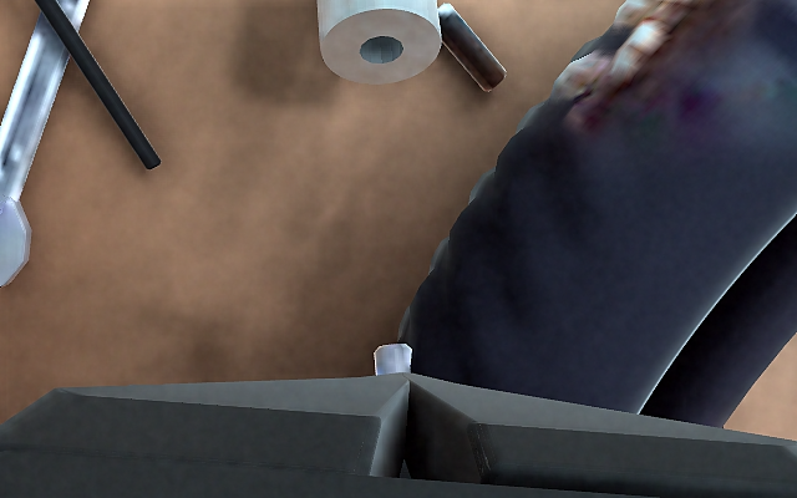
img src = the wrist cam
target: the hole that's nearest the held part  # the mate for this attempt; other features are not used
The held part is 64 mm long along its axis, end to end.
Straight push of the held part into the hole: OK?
No. Shift the held part 4 mm right and 9 mm toward the camera. Then guide it straight in.
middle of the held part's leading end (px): x=392, y=345
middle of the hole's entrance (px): x=381, y=50
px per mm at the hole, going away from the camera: 2.9
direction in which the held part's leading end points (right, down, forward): [-0.10, -0.96, 0.28]
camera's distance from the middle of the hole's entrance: 12.7 cm
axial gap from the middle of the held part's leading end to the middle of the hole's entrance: 62 mm
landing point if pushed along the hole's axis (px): x=367, y=75
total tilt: 0°
